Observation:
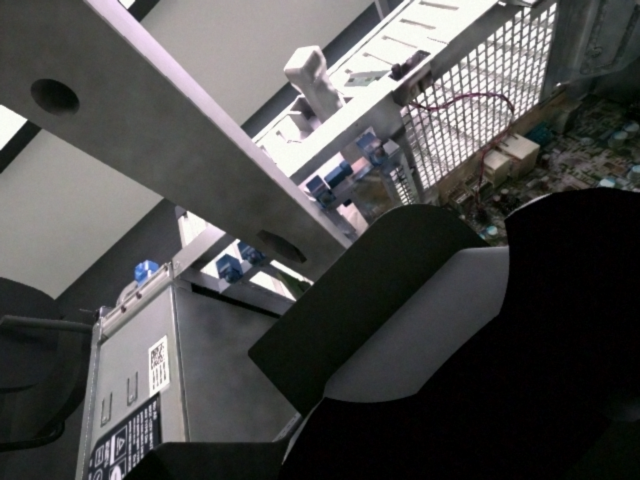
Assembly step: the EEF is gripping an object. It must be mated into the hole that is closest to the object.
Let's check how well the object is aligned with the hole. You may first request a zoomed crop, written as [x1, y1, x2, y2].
[240, 220, 360, 340]
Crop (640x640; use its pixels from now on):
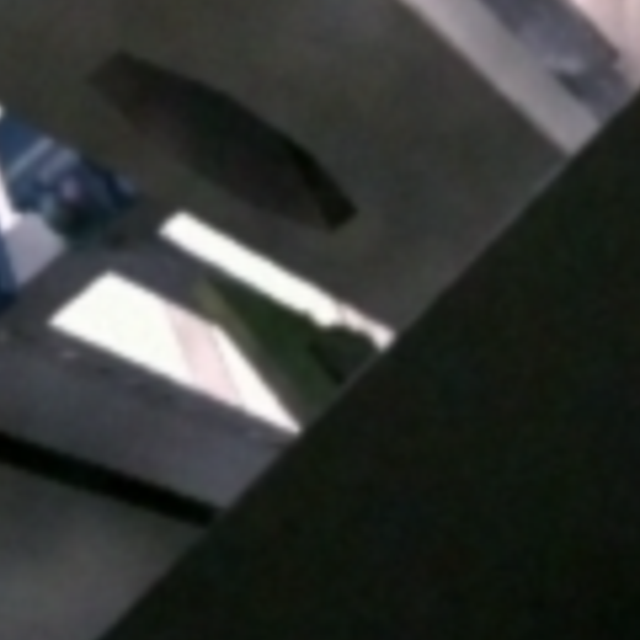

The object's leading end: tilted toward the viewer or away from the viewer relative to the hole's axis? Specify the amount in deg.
8° toward

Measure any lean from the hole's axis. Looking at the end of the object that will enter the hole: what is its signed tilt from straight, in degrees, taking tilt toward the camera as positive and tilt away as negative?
8°

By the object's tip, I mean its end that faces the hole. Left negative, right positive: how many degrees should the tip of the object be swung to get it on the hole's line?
13°

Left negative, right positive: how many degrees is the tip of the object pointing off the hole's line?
-13°

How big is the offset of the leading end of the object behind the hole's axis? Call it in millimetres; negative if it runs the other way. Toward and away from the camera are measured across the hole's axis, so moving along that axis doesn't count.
9.6

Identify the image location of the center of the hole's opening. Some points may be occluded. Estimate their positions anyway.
(238, 151)

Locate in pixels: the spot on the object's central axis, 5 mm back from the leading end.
(324, 356)

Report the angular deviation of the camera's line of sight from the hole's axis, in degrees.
50

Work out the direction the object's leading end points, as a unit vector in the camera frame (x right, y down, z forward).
[-0.62, -0.63, 0.46]

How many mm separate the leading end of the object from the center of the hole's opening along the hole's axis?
10.0 mm

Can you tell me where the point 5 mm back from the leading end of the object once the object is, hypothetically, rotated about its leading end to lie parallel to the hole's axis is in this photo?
(311, 360)

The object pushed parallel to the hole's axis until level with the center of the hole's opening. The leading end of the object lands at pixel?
(247, 225)
